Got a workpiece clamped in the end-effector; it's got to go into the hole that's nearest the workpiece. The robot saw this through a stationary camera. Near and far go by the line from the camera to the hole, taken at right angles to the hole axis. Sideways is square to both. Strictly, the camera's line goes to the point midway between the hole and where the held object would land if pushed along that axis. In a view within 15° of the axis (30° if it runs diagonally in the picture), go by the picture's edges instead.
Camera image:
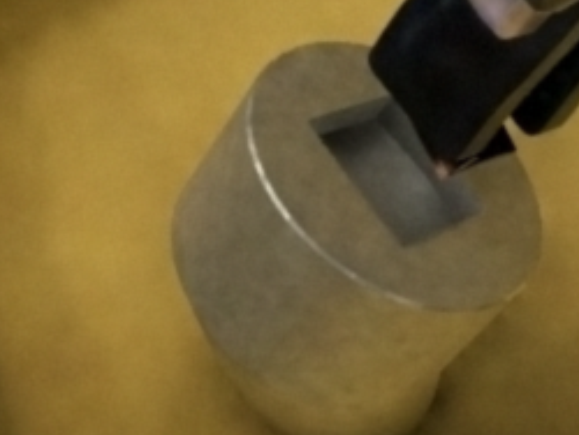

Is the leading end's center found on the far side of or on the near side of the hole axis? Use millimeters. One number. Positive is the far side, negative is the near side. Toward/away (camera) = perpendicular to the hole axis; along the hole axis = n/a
0.7
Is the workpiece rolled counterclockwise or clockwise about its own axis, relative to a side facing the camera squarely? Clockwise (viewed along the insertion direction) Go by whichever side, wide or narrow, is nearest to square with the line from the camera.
clockwise
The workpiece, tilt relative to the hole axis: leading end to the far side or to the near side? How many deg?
5° to the far side
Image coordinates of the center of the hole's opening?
(399, 166)
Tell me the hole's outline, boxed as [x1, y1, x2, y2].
[305, 92, 491, 248]
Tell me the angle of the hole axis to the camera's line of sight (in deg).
51
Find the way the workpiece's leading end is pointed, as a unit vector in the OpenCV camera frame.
[-0.49, 0.50, 0.72]
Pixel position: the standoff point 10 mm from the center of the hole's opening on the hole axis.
(430, 128)
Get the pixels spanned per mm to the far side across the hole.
3.9
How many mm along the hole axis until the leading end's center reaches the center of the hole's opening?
14.1 mm
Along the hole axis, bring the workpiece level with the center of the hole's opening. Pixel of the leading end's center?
(401, 164)
